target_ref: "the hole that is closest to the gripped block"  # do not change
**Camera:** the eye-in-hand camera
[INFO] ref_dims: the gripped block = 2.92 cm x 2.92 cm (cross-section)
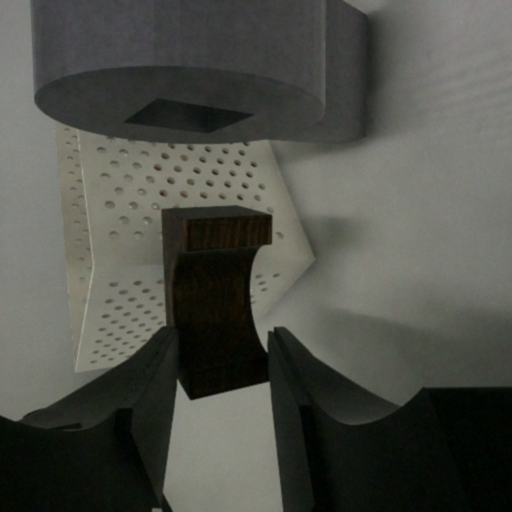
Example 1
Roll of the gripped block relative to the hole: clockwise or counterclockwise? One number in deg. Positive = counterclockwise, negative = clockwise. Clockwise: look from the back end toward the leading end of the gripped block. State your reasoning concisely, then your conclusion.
Across its leading end, its midline runs from (171, 213) to (253, 209)
Matched to the hole, that would run from (173, 214) to (250, 208)
So it's rolled about 8° counterclockwise
Final answer: 8
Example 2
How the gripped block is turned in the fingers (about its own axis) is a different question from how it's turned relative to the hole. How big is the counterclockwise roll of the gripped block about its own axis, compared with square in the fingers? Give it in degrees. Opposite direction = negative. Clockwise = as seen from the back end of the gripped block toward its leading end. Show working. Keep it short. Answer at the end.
Across its leading end, its midline runs from (171, 213) to (253, 209)
Square in the fingers, that would run from (170, 211) to (257, 211)
So it's rolled about 22° clockwise
Final answer: -22
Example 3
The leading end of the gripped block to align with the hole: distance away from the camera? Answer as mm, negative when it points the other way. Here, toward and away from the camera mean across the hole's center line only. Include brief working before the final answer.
Leading end at (214, 211), hole at (187, 118)
Gap along the axis ≈ 29.3 mm
Pushed straight in, it lands at (213, 121)
Its miss has a component of 2.6 px farther from the camera
Scale that way ≈ 0.76 px/mm
Offset = 2.6 / 0.76 = 3.4 mm
Final answer: -3.4
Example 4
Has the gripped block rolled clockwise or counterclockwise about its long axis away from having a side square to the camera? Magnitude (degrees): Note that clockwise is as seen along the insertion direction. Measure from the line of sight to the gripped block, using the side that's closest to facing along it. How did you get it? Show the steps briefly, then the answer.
Across its leading end, its midline runs from (171, 213) to (253, 209)
Square to the camera, that would run from (170, 211) to (257, 210)
So it's rolled about 20° clockwise
Final answer: 20° clockwise
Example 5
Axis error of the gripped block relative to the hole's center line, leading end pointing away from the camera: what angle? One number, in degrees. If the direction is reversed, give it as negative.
-9
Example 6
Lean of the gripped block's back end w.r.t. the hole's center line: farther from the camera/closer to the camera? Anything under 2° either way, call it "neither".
farther
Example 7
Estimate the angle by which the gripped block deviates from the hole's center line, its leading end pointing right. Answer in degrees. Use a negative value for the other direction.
0
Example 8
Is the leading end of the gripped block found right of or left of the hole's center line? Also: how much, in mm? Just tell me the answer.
8.4 mm right
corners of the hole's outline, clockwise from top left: (122, 122), (157, 98), (256, 114), (208, 133)
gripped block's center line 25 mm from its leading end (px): (215, 283)
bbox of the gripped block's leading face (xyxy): [160, 204, 273, 219]
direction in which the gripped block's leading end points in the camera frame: [0.01, -0.97, -0.23]
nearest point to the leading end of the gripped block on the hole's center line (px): (188, 210)
